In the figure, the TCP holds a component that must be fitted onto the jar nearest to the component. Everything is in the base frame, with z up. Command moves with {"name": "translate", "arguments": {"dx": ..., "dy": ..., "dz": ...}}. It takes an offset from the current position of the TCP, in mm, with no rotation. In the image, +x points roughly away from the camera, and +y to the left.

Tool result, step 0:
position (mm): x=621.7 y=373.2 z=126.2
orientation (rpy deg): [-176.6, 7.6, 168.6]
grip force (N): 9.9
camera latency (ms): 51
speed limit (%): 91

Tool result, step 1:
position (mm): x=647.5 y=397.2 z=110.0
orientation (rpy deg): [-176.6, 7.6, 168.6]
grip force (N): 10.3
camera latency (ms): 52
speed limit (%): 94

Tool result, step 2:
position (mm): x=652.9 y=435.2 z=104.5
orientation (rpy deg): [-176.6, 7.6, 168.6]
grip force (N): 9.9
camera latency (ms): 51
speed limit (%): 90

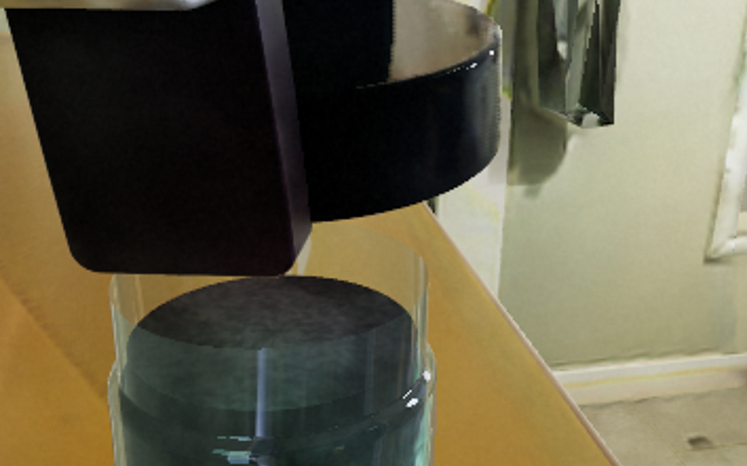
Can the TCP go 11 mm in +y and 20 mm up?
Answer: {"name": "translate", "arguments": {"dx": 0.0, "dy": 11.0, "dz": 20.0}}
